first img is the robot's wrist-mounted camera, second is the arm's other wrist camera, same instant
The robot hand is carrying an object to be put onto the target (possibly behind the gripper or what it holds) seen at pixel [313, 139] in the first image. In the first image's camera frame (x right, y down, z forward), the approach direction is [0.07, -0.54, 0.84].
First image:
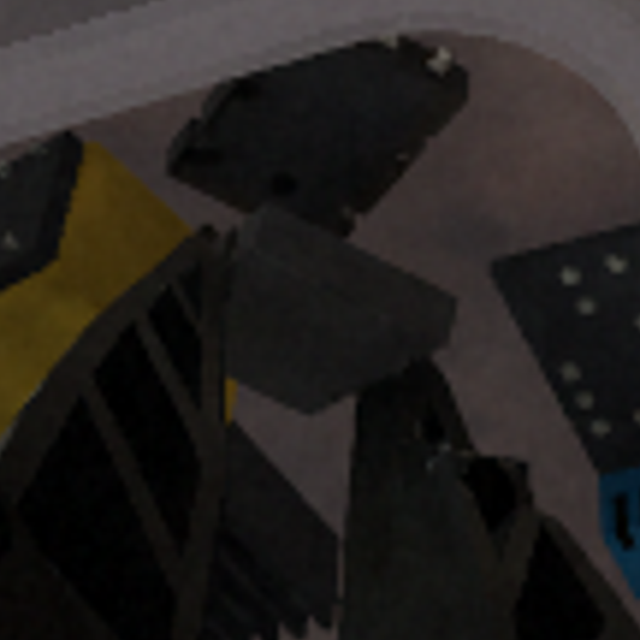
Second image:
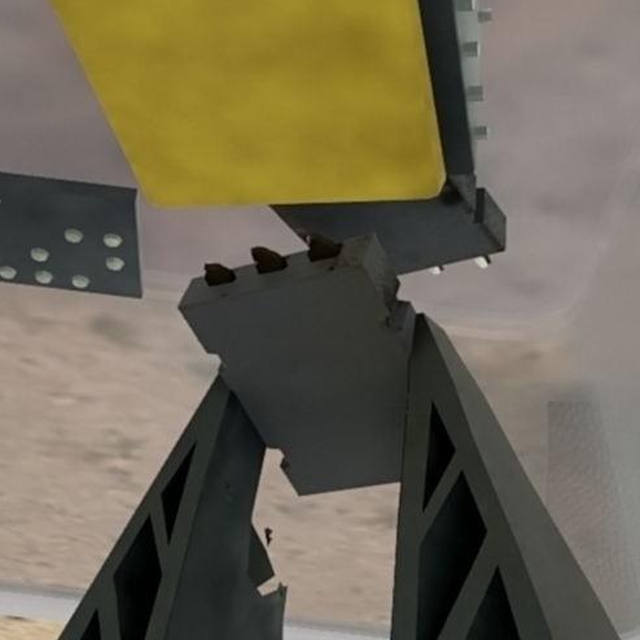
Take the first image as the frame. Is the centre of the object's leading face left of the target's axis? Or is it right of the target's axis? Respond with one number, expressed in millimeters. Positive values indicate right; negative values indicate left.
0
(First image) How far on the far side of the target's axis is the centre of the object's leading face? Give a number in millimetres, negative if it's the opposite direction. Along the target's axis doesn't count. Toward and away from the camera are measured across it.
2
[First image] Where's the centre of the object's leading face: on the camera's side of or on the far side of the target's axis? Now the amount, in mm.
2 mm to the far side
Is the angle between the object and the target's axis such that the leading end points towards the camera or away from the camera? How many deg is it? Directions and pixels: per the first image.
18° towards
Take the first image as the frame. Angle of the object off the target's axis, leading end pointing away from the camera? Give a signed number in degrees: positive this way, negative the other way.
-18
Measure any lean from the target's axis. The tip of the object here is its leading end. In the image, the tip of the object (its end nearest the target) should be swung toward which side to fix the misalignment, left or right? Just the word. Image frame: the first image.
left
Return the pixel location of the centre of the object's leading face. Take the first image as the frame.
[298, 290]
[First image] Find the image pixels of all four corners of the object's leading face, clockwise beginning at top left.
[148, 285], [267, 199], [459, 296], [324, 370]
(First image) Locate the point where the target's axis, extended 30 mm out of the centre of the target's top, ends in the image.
[283, 379]
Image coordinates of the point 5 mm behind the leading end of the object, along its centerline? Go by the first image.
[283, 340]
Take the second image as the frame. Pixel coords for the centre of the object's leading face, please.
[340, 357]
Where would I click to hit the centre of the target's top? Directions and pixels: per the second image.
[369, 208]
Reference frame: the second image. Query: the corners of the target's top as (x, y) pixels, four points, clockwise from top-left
[222, 161], [397, 109], [507, 253], [346, 289]
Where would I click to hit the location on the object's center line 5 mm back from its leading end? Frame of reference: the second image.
[326, 392]
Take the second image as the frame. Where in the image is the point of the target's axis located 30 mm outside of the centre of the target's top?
[346, 475]
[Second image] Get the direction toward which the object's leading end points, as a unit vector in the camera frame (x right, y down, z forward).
[0.27, -0.62, 0.74]
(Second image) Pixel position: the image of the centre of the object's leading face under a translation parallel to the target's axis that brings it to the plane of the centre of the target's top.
[354, 204]
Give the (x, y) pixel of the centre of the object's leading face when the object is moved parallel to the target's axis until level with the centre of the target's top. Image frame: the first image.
[314, 152]
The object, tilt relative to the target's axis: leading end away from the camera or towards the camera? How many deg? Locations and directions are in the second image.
18° away
